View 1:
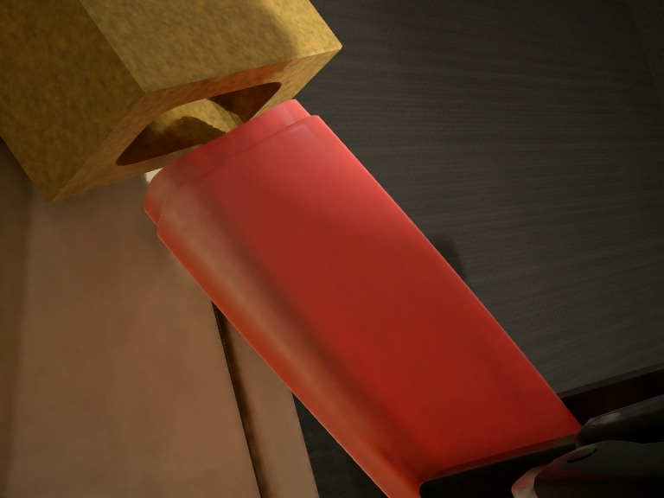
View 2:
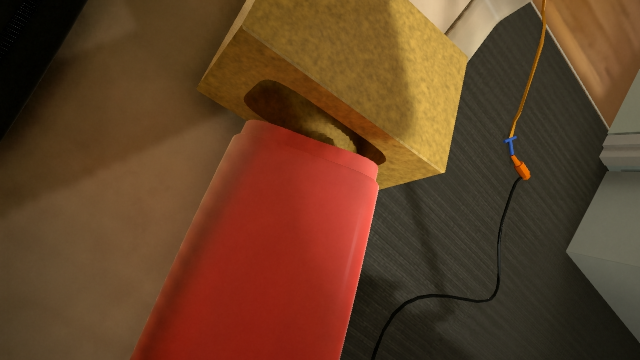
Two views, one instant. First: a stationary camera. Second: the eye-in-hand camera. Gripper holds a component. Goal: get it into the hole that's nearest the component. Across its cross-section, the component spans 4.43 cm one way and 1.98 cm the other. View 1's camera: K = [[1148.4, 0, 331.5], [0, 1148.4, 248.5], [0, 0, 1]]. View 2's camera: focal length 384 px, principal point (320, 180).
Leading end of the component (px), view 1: (221, 153)
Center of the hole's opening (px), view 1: (202, 122)
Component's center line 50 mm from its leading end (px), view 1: (367, 321)
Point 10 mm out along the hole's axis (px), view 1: (228, 158)
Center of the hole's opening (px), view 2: (316, 131)
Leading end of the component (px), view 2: (308, 155)
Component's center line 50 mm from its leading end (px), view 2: (251, 319)
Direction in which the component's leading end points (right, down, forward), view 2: [0.25, -0.80, 0.54]
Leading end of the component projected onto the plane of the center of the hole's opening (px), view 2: (316, 135)
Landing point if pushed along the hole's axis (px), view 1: (201, 126)
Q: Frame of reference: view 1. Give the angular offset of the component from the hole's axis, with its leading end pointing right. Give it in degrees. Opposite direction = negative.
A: -5.2
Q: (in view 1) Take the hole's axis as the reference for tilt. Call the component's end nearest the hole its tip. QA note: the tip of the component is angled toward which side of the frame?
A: Left
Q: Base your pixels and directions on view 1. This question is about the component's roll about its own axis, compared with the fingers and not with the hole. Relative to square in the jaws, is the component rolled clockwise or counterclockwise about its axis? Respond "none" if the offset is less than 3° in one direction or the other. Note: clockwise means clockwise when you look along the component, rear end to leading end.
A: Counterclockwise
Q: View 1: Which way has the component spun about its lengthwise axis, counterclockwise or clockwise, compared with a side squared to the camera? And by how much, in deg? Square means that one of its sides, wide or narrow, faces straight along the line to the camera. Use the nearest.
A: Clockwise, 29.7°
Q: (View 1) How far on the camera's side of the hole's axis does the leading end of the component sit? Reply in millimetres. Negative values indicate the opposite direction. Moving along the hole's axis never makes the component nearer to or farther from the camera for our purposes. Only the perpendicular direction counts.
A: -2.1
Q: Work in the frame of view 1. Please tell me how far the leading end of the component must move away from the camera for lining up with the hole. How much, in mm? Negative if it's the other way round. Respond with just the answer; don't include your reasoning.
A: -2.1
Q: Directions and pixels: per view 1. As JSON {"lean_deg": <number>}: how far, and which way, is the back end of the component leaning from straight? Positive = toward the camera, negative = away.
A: {"lean_deg": 7.0}
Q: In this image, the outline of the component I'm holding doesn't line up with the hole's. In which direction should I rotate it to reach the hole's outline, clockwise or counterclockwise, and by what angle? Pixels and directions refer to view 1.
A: Clockwise, 24.7°.
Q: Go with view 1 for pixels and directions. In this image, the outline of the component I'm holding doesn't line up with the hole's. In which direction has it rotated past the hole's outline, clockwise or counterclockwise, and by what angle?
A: Counterclockwise, 24.7°.
